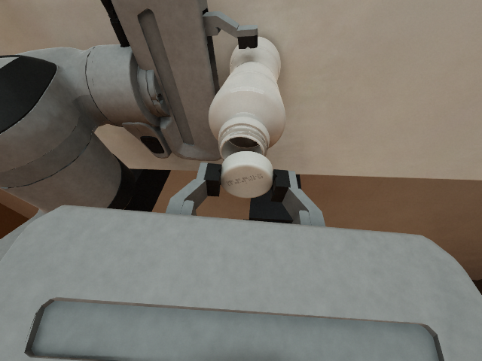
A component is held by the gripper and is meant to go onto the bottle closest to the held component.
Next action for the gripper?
Swing the component's tail end 3° left, pivoting on its leading end. Move the component 5 mm left and 10 mm towards the camera. Then push it straight on.

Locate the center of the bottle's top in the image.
(241, 154)

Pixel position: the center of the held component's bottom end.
(246, 170)

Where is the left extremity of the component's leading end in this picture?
(221, 168)

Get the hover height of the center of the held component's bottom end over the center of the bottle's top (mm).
6 mm

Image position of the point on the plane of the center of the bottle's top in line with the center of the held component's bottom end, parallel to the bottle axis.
(247, 165)

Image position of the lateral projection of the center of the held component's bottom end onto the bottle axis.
(240, 159)

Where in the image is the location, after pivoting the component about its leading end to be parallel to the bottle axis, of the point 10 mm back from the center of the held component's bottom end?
(245, 180)

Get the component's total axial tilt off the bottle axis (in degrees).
3°
